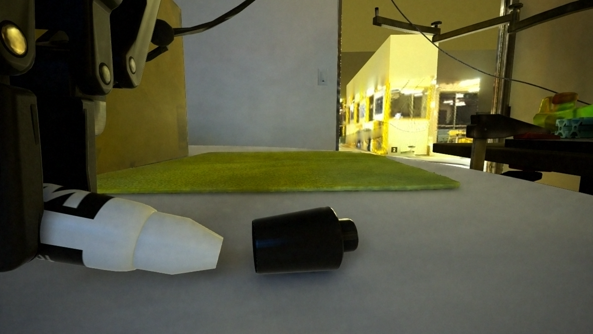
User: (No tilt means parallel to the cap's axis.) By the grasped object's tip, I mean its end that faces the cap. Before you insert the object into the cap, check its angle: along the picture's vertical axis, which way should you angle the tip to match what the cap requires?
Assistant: Up
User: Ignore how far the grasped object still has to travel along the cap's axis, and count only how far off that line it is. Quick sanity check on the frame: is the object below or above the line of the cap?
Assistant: Below
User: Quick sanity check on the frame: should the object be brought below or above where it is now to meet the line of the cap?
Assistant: Above
